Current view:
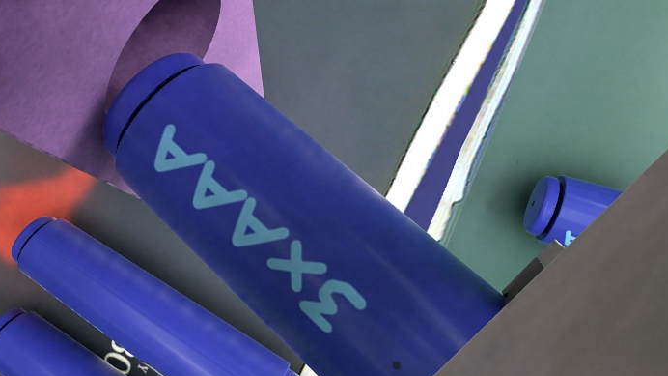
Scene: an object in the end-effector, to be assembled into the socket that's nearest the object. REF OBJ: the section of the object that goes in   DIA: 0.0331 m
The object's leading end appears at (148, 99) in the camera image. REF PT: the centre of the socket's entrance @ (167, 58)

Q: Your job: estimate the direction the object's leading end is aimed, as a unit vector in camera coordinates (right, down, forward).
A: [-0.74, -0.66, 0.08]
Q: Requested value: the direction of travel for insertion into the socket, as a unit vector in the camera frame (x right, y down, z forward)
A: [-0.82, -0.57, 0.00]
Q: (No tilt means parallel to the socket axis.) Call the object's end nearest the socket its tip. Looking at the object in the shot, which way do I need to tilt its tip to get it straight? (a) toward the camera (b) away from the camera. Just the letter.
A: a
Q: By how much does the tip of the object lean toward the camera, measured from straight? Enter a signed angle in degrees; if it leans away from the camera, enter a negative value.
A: -5°
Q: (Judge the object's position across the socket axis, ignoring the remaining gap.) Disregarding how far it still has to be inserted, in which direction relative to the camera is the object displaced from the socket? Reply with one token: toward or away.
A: toward
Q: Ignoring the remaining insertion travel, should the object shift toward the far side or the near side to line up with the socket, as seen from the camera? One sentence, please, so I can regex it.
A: It should shift toward the far side.
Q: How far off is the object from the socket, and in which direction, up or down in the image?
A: 9.5 mm down
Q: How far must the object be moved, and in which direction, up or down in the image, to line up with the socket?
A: 9.5 mm up
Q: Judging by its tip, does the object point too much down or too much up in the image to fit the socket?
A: up
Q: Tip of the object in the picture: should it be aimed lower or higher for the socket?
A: lower
